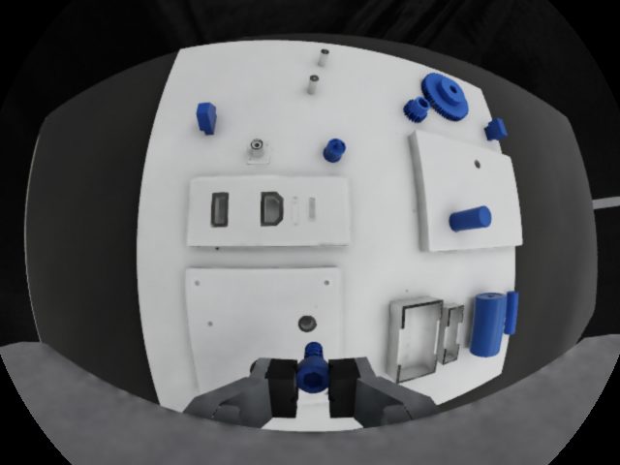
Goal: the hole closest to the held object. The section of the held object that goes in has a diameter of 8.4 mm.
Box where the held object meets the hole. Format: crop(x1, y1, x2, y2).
crop(260, 280, 360, 380)
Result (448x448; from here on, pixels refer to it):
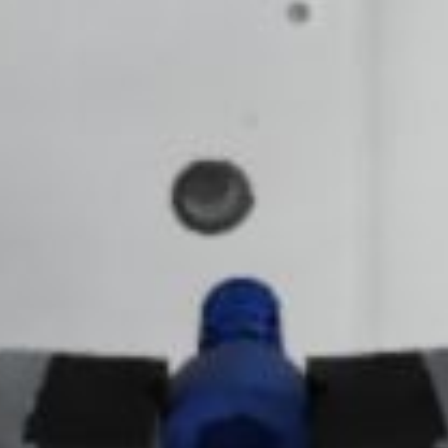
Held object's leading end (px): (241, 309)
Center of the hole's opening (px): (211, 197)
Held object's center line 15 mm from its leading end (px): (239, 374)
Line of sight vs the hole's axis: 19 degrees
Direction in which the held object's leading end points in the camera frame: [0.03, 0.08, 1.00]
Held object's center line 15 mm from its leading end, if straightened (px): (264, 372)
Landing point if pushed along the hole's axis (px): (192, 174)
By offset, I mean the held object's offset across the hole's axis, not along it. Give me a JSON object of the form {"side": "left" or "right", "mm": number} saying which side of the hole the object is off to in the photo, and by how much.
{"side": "left", "mm": 1.5}
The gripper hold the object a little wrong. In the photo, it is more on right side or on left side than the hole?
Left side
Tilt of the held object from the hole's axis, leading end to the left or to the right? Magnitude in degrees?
9 degrees right
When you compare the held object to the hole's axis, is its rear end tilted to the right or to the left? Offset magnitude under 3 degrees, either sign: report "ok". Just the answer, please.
Left
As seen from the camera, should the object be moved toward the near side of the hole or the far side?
far
